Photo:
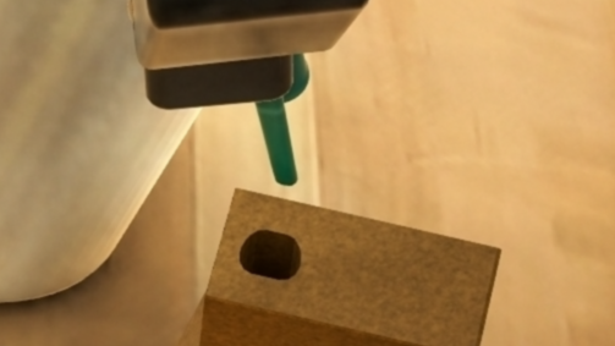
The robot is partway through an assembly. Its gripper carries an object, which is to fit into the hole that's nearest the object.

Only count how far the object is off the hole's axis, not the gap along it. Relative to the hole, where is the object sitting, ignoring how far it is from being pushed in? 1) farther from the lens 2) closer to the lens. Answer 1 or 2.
1

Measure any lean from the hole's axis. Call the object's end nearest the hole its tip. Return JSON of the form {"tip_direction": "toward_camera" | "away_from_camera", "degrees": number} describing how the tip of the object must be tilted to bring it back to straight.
{"tip_direction": "toward_camera", "degrees": 3}

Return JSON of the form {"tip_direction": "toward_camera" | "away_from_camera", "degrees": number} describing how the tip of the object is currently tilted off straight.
{"tip_direction": "away_from_camera", "degrees": 3}

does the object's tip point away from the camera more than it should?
yes

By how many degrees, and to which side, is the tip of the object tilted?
10° to the right

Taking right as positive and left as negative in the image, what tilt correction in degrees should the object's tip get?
-10°

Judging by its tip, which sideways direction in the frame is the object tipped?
Right

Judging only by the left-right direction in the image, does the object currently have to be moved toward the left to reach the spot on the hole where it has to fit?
Yes

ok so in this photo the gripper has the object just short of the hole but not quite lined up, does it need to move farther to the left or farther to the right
farther to the left
